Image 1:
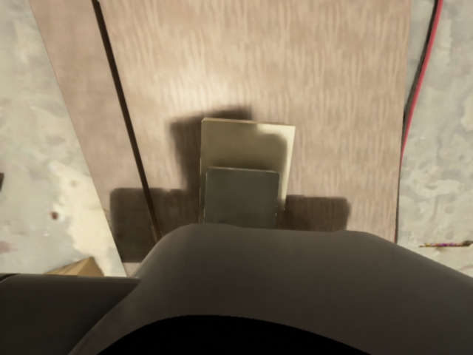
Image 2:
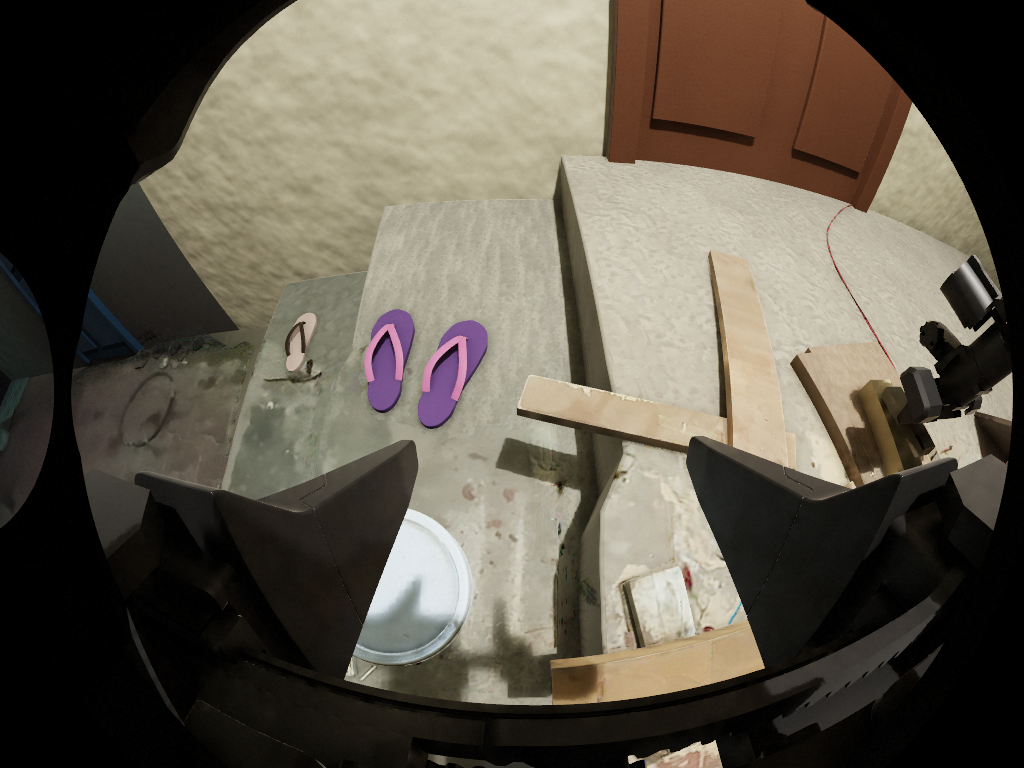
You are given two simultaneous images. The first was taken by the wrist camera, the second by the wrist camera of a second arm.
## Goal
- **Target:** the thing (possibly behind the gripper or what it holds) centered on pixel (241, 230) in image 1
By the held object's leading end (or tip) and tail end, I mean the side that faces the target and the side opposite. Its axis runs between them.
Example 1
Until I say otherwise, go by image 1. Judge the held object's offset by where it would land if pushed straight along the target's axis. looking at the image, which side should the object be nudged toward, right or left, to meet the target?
right

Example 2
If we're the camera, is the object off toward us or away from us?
away from us

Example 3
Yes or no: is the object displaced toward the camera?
No

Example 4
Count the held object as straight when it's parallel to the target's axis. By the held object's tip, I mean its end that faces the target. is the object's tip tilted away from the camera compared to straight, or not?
yes

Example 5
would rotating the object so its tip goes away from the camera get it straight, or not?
no

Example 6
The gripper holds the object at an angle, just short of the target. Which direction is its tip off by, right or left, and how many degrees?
Left, 2 degrees

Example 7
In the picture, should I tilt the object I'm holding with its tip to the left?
No

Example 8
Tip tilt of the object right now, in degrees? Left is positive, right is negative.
+2°
